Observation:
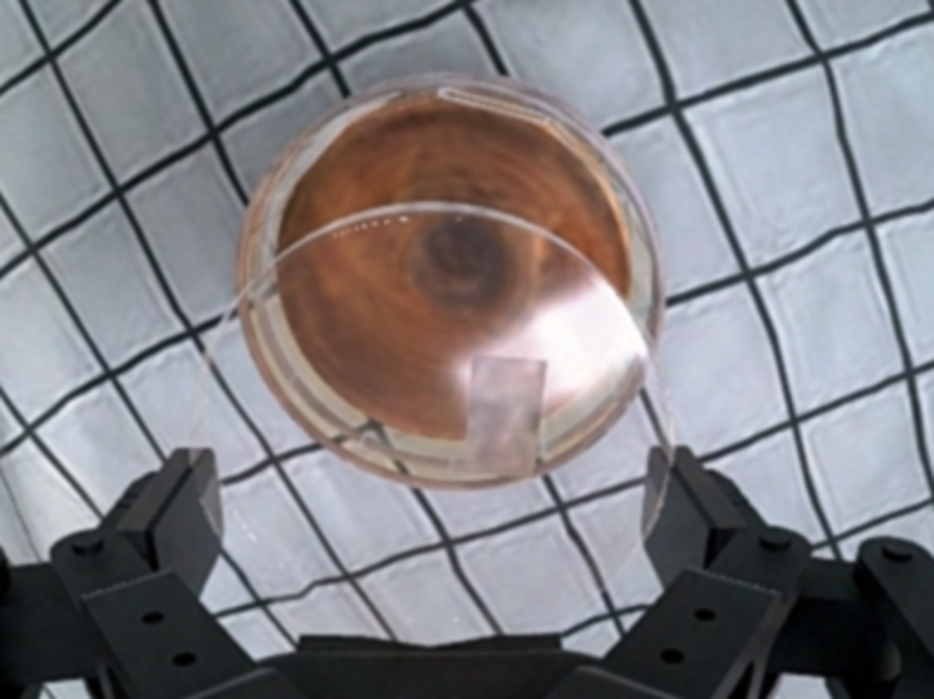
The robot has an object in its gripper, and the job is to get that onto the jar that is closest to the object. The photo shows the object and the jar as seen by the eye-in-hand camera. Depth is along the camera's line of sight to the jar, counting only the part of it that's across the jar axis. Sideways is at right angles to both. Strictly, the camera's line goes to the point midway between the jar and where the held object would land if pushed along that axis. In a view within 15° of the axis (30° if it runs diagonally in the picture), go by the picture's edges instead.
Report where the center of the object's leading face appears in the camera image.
(431, 435)
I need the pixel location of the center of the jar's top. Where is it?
(442, 302)
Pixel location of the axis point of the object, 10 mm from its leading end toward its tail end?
(431, 459)
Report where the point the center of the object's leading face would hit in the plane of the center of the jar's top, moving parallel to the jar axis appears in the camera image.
(441, 407)
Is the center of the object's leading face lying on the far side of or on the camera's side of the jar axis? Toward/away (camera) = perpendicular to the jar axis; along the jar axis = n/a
Far side
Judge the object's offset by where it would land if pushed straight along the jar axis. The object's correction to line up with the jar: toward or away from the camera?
Toward
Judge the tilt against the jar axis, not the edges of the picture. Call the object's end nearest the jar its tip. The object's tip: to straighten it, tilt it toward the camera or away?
Toward, by 7°.
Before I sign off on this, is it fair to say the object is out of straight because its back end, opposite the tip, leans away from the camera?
No
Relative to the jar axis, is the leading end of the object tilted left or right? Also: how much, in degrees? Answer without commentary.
Left, 7°
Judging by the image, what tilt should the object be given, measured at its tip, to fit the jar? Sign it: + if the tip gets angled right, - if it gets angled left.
7°
